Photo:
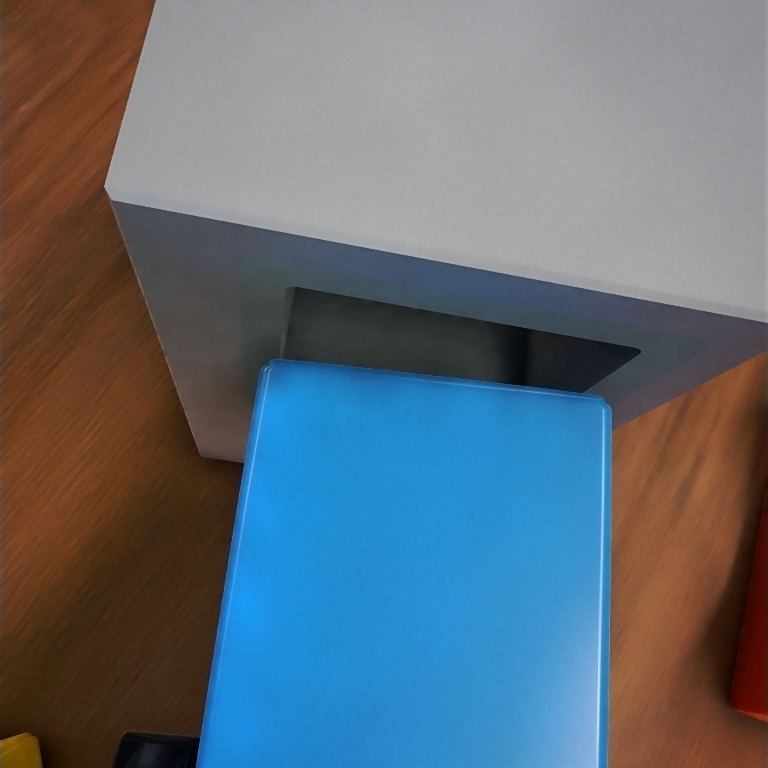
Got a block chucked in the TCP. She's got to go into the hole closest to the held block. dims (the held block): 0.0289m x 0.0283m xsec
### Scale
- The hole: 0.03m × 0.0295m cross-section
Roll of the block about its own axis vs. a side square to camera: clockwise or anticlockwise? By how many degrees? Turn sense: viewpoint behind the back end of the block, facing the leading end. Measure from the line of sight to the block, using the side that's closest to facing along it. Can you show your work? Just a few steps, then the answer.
Across its leading end, its midline runs from [276, 398] to [565, 431]
Square to the camera, that would run from [277, 401] to [567, 428]
So it's rolled about 4° clockwise
=> Clockwise, 4°
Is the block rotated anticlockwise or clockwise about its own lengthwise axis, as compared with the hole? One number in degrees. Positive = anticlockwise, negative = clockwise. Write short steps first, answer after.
Across its leading end, its midline runs from [276, 398] to [565, 431]
Matched to the hole, that would run from [275, 394] to [559, 434]
So it's rolled about 6° anticlockwise
=> 6
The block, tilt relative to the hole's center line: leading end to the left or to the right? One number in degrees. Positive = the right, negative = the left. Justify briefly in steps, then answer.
Leading end at [421, 415]
20 mm back along its center line: [401, 630]
If it were straight, that would be at [398, 630]
The difference has a component of 2.8 px to the right
At about 11.24 px/mm, that's 2.8 / 11.24 = 0.2 mm
Its back end leans asin(0.2 / 20) = 1° that way, so its leading end points to the left
=> -1
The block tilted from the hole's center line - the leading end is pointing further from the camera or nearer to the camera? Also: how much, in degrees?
Nearer, 3°
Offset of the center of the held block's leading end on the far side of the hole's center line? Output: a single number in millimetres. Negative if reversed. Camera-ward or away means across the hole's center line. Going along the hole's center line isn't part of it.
0.4
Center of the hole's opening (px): [429, 376]
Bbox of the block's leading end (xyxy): [259, 352, 617, 457]
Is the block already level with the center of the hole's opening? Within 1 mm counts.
No
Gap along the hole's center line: 3.9 mm
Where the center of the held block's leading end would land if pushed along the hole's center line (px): [425, 377]
